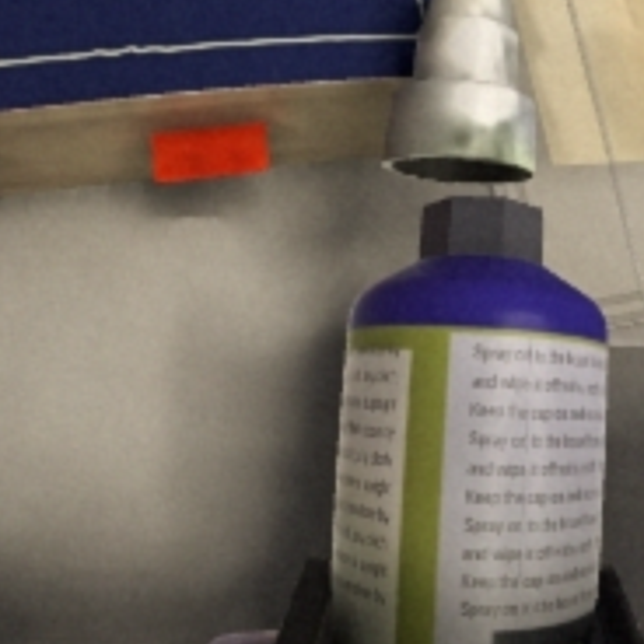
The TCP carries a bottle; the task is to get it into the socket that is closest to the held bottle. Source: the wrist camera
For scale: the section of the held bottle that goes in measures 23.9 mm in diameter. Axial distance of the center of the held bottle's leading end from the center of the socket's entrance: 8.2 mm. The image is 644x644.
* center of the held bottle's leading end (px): [484, 214]
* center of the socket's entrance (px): [457, 171]
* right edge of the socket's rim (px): [524, 175]
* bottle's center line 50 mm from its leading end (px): [471, 463]
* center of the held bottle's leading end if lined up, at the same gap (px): [454, 211]
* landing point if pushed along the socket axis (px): [487, 175]
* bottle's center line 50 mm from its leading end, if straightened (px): [469, 457]
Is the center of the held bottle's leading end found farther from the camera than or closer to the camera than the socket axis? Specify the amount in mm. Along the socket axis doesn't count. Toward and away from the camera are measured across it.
Hard to tell from this view: probably between 8.0 mm closer and 9.0 mm farther. I'd look again from closer, or from another side.
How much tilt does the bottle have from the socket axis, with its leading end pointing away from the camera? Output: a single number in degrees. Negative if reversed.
10
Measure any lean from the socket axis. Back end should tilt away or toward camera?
away
